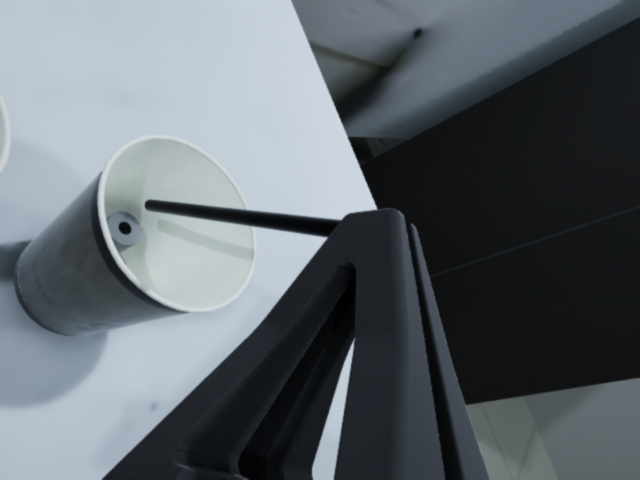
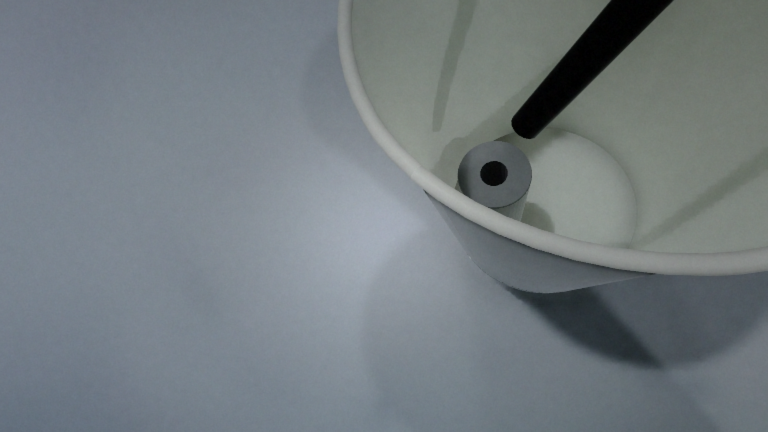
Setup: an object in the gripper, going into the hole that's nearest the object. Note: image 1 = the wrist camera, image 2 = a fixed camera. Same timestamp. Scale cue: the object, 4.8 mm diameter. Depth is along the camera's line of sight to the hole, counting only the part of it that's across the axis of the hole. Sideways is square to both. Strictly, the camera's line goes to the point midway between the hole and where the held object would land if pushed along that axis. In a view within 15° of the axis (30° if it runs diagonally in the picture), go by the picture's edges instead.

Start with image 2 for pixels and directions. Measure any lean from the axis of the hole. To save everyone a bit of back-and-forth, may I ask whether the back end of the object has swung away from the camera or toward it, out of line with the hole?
Away
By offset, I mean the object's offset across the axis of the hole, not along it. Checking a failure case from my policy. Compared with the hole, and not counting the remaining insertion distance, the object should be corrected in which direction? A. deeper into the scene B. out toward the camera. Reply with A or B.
A
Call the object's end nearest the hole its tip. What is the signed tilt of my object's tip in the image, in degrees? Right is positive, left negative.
-25°
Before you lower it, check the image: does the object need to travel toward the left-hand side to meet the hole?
Yes
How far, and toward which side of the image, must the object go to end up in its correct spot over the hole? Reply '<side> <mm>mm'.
left 4.8mm
